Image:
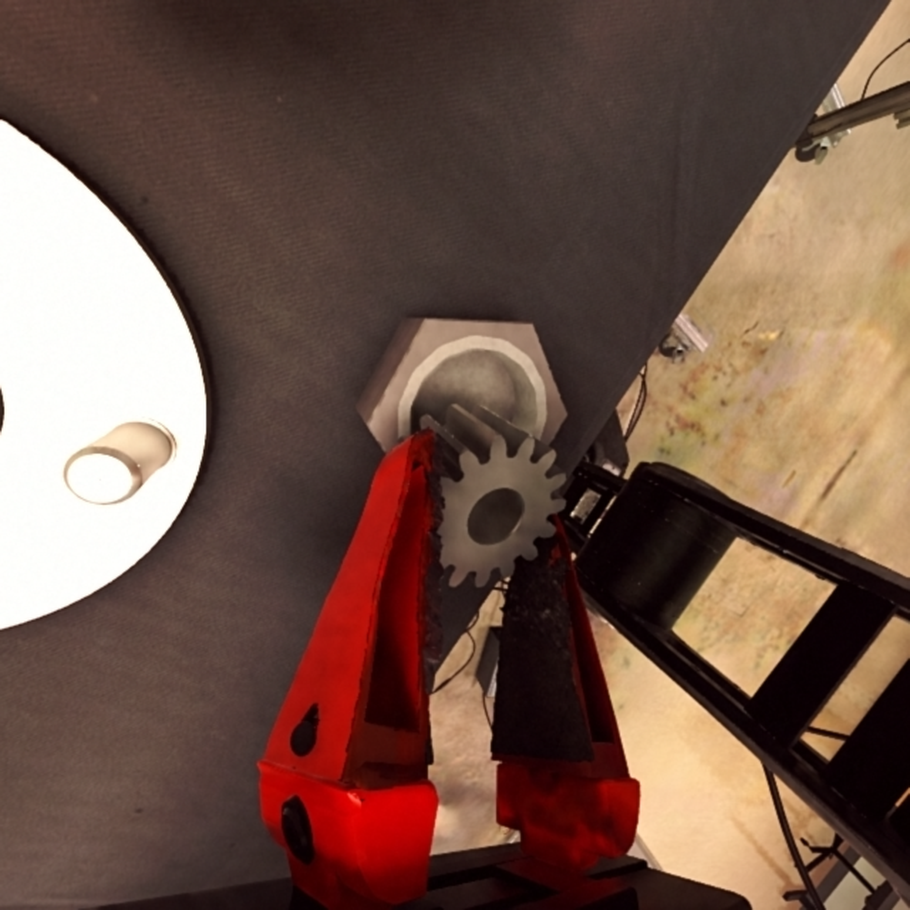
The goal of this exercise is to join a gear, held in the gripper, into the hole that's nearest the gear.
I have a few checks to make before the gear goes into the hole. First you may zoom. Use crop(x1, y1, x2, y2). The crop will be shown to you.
crop(230, 250, 650, 670)
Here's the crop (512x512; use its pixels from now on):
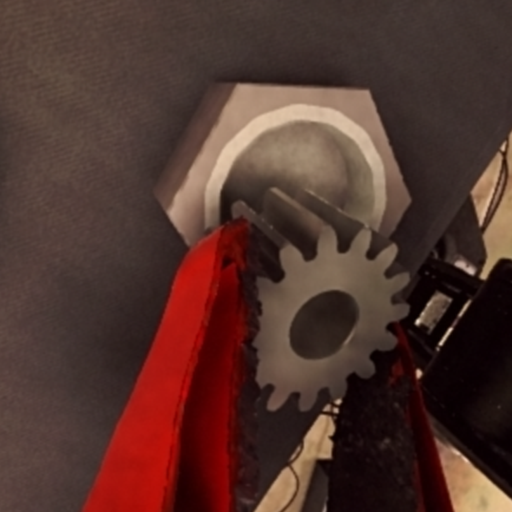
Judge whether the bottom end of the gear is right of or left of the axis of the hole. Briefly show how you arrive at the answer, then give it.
Leading end at (273, 271), hole at (301, 206)
Gap along the axis ≈ 9.9 mm
Pushed straight in, it lands at (260, 258)
Its miss has a component of 41.1 px left
Scale that way ≈ 3.65 px/mm
Offset = 41.1 / 3.65 = 11.3 mm
Answer: Left
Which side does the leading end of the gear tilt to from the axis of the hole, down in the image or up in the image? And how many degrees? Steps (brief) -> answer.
Leading end at (273, 271)
20 mm back along its center line: (312, 313)
If it were straight, that would be at (307, 305)
The difference has a component of 8.9 px down in the image
At about 4.44 px/mm, that's 8.9 / 4.44 = 2.0 mm
Its tail end leans asin(2.0 / 20) = 6° that way, so its leading end points up in the image
Answer: Up, 6°
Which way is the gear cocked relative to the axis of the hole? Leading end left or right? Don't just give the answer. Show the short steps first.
Leading end at (273, 271)
20 mm back along its center line: (312, 313)
If it were straight, that would be at (307, 305)
The difference has a component of 5.9 px right
At about 4.52 px/mm, that's 5.9 / 4.52 = 1.3 mm
Its tail end leans asin(1.3 / 20) = 4° that way, so its leading end points left
Answer: Left
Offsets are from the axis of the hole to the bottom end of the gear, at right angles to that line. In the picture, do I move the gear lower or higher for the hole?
Move it higher in the picture.
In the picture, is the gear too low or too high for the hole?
It's too low in the picture.
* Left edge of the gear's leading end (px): (186, 286)
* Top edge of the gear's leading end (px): (277, 186)
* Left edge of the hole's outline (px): (218, 214)
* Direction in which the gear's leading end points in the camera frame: [-0.41, -0.39, 0.83]
